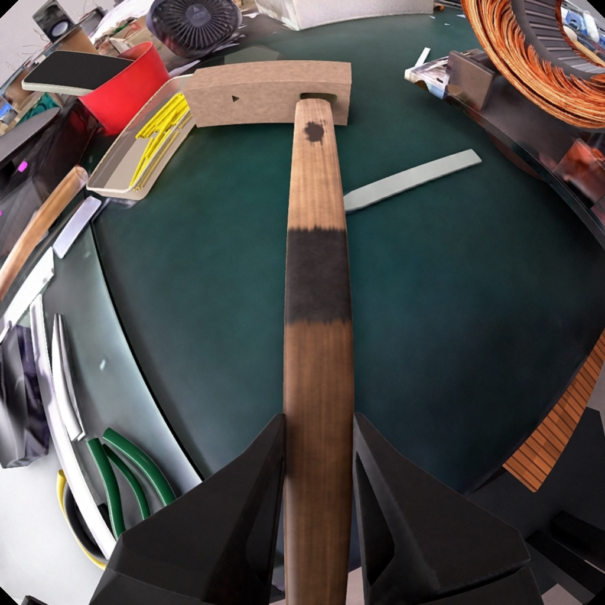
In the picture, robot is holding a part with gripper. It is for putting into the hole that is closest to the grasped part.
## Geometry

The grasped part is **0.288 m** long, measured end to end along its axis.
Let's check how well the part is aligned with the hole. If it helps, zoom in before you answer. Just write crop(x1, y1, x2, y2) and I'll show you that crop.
crop(280, 70, 390, 180)
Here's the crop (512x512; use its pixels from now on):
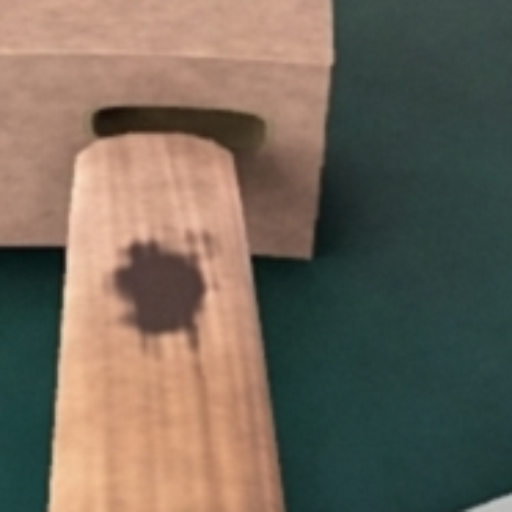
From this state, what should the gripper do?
Swing the part's back end 5° to the left, pivoting on its leading end. Move the part 3.4 mm to the right. Then guide it straight in.
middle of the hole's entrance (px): [178, 126]
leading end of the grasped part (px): [153, 136]
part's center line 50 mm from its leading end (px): [161, 352]
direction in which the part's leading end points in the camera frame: [0.00, -0.96, 0.28]
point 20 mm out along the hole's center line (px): [169, 202]
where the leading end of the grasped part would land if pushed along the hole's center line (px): [155, 125]
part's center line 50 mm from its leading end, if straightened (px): [122, 358]
